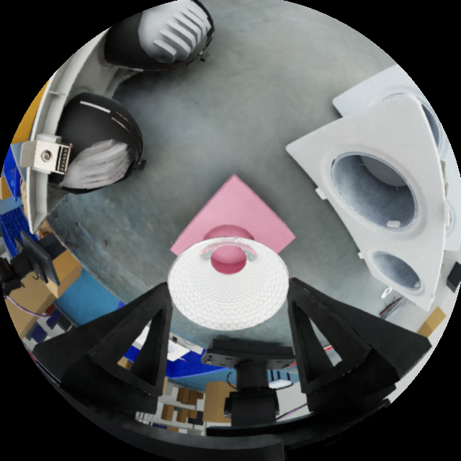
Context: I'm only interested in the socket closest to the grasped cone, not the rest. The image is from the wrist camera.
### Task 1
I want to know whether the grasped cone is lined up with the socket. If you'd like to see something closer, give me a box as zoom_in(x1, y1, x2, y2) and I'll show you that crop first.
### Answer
zoom_in(150, 190, 290, 330)
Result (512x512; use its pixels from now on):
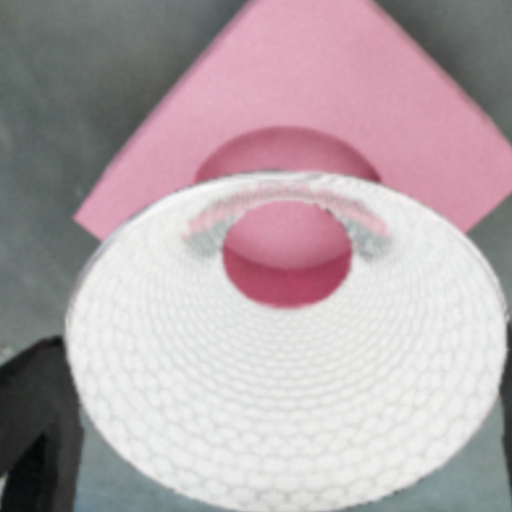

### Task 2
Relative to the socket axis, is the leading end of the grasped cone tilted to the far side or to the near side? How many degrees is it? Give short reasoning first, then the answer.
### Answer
If it were straight, the grasped cone would be seen about 34° from end-on
It's seen about 30° from end-on
Its rear end leans 34 - 30 = 4° to the near side, so its leading end points to the far side
=> 4° to the far side

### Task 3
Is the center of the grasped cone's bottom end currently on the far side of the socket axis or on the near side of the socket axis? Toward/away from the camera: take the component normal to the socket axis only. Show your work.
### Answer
Leading end at [287, 256], socket at [286, 223]
Gap along the axis ≈ 25.3 mm
Pushed straight in, it lands at [290, 200]
Its miss has a component of 22.8 px to the near side
Scale that way ≈ 3.41 px/mm
Offset = 22.8 / 3.41 = 6.7 mm
=> near side

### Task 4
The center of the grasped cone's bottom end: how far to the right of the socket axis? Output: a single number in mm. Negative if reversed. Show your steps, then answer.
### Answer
Leading end at [287, 256], socket at [286, 223]
Gap along the axis ≈ 25.3 mm
Pushed straight in, it lands at [290, 200]
Its miss has a component of 2.0 px right
Scale that way ≈ 3.9 px/mm
Offset = 2.0 / 3.9 = 0.5 mm
=> 0.5
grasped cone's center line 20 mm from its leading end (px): [287, 310]
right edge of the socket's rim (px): [389, 228]
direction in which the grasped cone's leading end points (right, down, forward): [-0.01, -0.34, 0.94]
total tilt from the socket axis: 4°
